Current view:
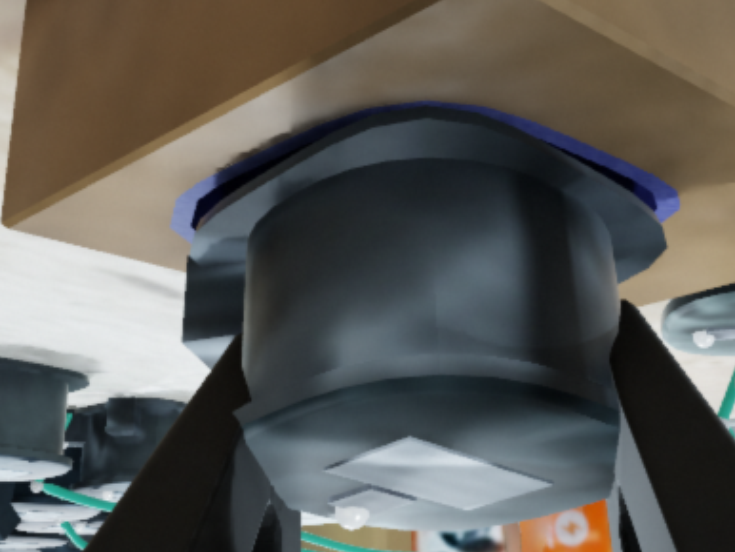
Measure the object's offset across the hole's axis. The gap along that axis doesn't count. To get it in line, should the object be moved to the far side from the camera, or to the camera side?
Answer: To the far side from the camera, 3.8 mm.
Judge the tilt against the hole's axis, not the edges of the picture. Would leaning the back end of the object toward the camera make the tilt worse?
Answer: Yes
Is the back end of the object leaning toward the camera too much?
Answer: Yes
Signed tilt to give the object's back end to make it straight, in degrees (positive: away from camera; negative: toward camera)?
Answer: +9°
